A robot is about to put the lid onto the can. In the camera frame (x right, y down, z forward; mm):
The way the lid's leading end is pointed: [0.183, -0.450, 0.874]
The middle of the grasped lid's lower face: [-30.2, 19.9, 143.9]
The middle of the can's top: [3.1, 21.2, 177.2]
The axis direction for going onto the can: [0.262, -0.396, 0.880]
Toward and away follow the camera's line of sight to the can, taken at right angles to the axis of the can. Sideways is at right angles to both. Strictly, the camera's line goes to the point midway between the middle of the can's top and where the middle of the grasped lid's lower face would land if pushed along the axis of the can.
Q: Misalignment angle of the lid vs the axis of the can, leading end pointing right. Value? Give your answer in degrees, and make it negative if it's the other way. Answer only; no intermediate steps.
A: -5

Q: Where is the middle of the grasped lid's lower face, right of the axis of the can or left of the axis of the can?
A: left

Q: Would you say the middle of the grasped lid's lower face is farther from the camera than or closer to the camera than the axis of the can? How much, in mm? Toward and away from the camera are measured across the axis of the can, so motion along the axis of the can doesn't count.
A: closer, 0.6 mm

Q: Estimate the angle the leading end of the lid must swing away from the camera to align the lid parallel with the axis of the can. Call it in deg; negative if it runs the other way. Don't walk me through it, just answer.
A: 0
